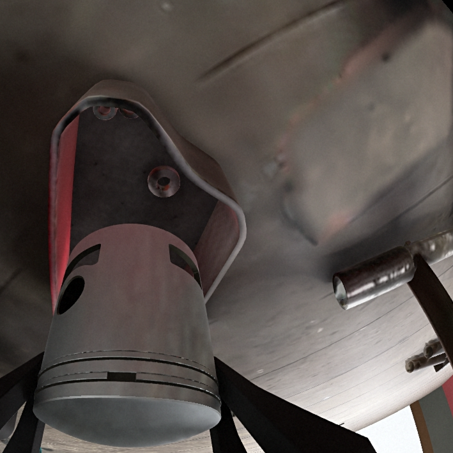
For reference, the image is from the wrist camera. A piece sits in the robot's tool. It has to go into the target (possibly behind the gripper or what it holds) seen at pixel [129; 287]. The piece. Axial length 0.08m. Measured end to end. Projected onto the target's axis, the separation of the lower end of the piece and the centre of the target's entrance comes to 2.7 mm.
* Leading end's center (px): (132, 277)
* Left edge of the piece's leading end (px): (67, 274)
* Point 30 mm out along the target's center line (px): (128, 335)
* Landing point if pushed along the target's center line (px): (132, 273)
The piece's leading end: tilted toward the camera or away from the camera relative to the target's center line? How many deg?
Away, 0.1°
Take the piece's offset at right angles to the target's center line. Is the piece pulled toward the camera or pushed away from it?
pulled
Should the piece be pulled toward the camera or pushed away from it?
pushed
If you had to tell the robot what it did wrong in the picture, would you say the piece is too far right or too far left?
I'd say it's too far right.
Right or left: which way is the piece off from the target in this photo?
It's off to the right.
